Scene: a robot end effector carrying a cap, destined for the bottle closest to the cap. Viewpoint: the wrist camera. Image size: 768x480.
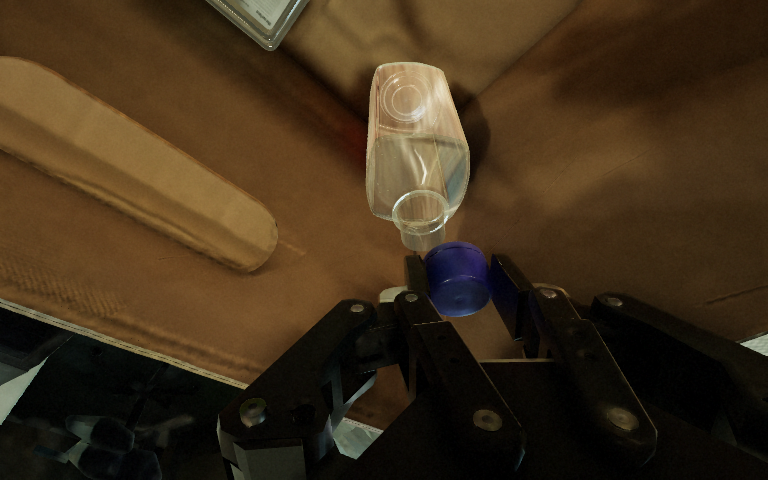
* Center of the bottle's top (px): (423, 236)
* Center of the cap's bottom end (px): (452, 262)
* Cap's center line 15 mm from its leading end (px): (457, 287)
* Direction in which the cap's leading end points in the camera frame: [-0.01, -0.69, 0.73]
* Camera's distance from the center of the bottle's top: 19.6 cm
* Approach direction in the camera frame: [-0.01, -0.69, 0.72]
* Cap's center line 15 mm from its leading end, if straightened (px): (457, 287)
